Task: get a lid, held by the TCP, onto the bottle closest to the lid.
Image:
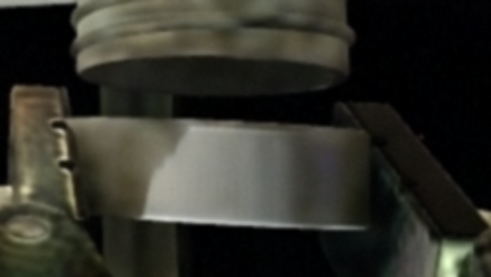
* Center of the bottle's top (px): (210, 77)
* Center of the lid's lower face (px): (207, 127)
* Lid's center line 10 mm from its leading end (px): (207, 206)
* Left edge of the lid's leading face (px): (53, 120)
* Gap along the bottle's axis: 6.4 mm
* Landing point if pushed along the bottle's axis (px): (205, 77)
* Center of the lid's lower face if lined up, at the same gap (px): (211, 127)
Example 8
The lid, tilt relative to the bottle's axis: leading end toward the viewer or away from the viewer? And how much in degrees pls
Toward, 4°
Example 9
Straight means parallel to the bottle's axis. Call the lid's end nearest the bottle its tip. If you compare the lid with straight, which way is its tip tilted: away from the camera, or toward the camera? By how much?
Toward the camera, 4 degrees
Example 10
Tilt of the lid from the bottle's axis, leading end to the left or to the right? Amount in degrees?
Right, 1°
